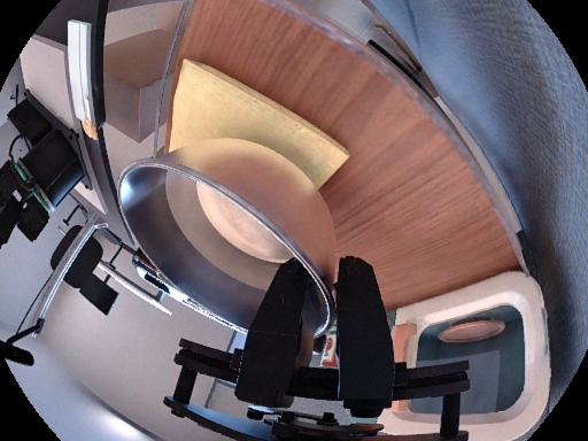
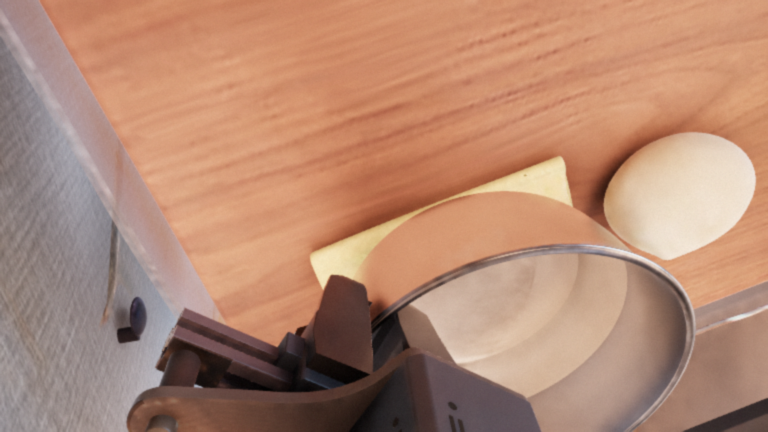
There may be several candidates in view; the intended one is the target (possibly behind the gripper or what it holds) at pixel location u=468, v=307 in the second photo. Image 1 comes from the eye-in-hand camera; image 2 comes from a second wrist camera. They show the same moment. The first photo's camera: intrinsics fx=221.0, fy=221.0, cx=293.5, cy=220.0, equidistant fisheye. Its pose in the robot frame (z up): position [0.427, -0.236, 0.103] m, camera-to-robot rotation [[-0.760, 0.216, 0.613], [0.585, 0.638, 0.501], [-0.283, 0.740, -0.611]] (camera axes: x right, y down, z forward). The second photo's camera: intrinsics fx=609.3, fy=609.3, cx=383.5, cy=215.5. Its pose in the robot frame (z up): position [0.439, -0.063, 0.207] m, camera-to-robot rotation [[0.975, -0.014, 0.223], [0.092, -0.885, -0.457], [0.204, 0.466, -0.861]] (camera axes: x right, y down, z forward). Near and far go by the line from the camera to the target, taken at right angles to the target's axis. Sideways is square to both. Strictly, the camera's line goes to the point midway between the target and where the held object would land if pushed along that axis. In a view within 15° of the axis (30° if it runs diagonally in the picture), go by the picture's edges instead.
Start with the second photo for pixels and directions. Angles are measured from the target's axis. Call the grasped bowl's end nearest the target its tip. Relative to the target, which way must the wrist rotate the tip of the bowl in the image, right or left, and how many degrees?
Left, 6 degrees

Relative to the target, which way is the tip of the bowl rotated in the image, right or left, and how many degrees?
Right, 6 degrees

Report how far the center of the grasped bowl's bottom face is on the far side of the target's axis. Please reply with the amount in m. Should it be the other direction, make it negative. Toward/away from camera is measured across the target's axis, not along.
-0.0261

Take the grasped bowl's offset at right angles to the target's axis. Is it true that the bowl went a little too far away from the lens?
No

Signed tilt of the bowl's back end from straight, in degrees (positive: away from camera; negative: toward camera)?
+6°
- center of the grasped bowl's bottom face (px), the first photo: (253, 212)
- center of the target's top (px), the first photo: (231, 168)
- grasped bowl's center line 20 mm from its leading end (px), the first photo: (236, 235)
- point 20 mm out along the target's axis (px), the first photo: (215, 188)
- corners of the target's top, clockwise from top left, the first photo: (181, 58), (351, 156), (267, 240), (166, 180)
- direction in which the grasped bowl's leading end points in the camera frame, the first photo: [0.35, -0.64, 0.69]
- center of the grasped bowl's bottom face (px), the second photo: (470, 287)
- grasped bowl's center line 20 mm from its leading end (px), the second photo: (486, 326)
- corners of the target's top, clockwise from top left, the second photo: (306, 261), (567, 159), (600, 344), (386, 430)
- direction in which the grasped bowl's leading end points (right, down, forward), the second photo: [-0.17, -0.59, 0.79]
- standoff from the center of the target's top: 0.0201 m
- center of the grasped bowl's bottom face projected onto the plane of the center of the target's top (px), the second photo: (454, 259)
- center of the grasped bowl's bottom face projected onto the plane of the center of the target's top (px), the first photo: (266, 189)
